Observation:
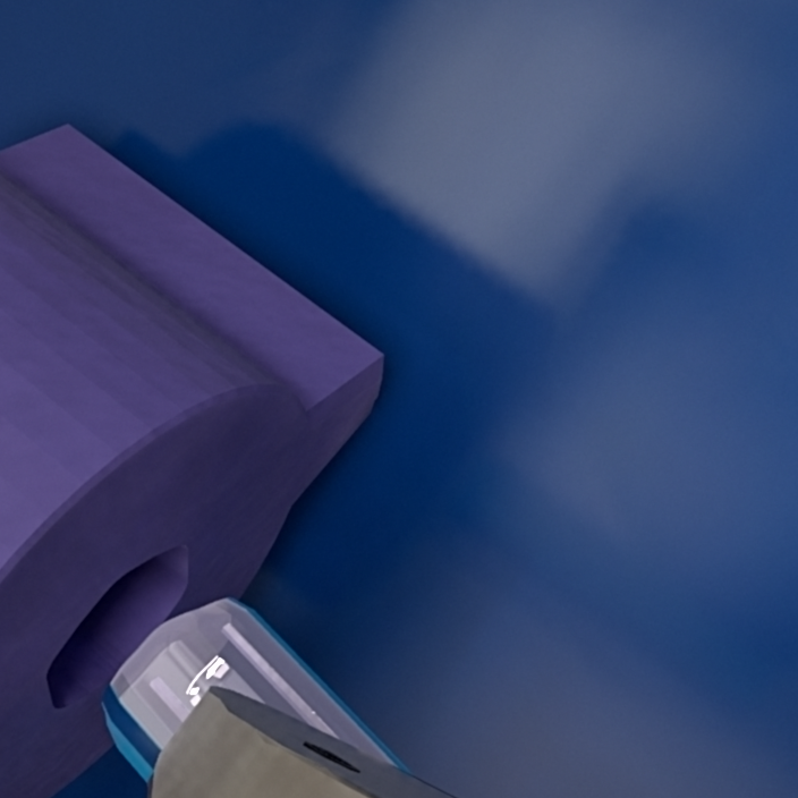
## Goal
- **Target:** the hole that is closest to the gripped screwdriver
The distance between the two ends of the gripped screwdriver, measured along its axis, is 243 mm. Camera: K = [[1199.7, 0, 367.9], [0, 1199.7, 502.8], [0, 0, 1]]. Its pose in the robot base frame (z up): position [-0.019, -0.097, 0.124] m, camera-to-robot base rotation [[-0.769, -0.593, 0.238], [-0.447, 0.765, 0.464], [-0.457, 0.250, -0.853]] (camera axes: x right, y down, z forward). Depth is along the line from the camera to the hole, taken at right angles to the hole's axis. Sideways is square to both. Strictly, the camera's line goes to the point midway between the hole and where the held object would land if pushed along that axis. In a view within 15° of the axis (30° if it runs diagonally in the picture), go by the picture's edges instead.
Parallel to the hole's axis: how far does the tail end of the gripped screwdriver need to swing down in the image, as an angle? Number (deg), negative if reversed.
-7
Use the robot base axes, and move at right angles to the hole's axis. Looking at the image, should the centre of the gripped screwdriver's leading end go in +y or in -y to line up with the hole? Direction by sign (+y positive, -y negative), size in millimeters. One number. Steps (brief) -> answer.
Move down in the image ≈ 0.9 mm, along [0.00, 0.76, 0.65]
Move away from the camera ≈ -1.6 mm, along [0.00, 0.65, -0.76]
y: 0.9 × 0.76 + -1.6 × 0.65 = -0.4 mm
So: -0.4
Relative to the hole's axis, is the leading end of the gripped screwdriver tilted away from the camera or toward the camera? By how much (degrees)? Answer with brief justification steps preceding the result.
Leading end at x=161, y=652
10 mm back along its center line: x=214, y=709
If it were straight, that would be at x=222, y=703
The difference has a component of 1.8 px toward the camera
At about 1.91 px/mm, that's 1.8 / 1.91 = 0.9 mm
Its tail end leans asin(0.9 / 10) = 5° that way, so its leading end points away from the camera
So: 5° away
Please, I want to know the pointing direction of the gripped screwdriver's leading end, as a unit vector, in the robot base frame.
[0.99, -0.03, -0.15]
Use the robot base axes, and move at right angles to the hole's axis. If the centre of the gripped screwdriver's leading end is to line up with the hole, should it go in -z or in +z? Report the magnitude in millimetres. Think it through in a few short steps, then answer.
Move down in the image ≈ 0.9 mm, along [0.00, 0.76, 0.65]
Move away from the camera ≈ -1.6 mm, along [0.00, 0.65, -0.76]
z: 0.9 × 0.65 + -1.6 × -0.76 = 1.8 mm
So: 1.8 mm +z
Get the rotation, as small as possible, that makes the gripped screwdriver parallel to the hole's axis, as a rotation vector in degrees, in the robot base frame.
[0, -8, 1]
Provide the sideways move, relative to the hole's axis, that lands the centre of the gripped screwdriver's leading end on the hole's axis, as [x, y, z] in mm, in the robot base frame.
[0.0, -0.4, 1.8]
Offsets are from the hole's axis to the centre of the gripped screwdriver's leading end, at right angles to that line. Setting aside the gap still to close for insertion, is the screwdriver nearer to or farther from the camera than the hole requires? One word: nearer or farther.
farther
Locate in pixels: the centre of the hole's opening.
x=121, y=627
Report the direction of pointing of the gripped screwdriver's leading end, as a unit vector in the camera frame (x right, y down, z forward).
[-0.68, -0.64, 0.35]
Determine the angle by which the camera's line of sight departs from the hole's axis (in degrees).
71
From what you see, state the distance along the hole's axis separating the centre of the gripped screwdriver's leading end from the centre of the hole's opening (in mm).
5.4
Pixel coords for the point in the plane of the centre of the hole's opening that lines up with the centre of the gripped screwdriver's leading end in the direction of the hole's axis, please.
x=129, y=624
